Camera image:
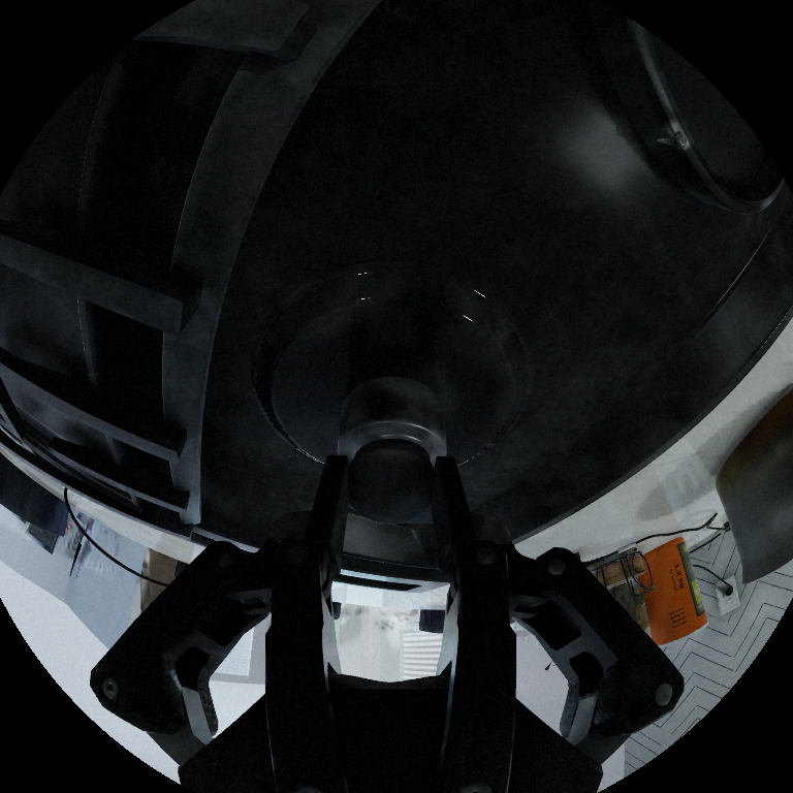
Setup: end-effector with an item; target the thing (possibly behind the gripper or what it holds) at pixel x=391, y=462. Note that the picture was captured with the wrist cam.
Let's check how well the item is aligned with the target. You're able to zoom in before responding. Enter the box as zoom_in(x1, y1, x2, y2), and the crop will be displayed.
zoom_in(270, 390, 440, 560)
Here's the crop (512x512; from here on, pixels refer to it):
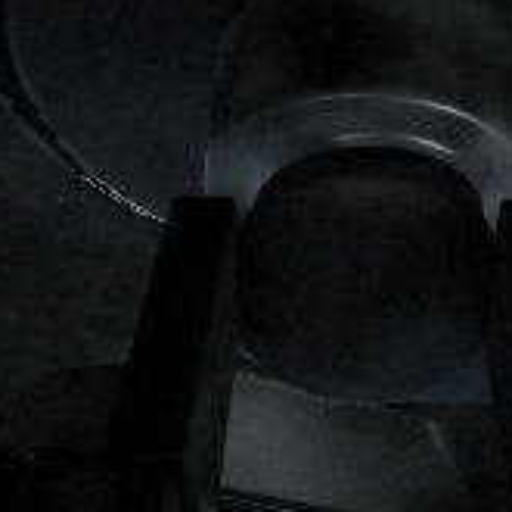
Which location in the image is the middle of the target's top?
[367, 217]
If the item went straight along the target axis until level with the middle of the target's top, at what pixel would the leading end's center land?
[365, 216]
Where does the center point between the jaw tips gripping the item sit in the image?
[365, 255]
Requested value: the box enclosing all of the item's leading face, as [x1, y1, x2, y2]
[229, 154, 499, 379]
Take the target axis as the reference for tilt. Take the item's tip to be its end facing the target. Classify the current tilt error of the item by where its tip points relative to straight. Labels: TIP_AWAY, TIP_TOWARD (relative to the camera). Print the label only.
TIP_AWAY
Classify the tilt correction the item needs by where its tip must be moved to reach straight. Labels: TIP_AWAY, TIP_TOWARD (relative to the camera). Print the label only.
TIP_TOWARD
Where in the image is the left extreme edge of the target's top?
[245, 215]
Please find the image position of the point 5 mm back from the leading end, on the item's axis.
[364, 297]
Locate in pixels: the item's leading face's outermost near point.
[365, 153]
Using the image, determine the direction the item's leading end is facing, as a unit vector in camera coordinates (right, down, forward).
[-0.01, -0.30, 0.96]
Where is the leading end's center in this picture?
[364, 275]
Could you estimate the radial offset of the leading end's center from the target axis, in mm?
0 mm
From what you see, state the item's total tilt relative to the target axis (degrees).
27°
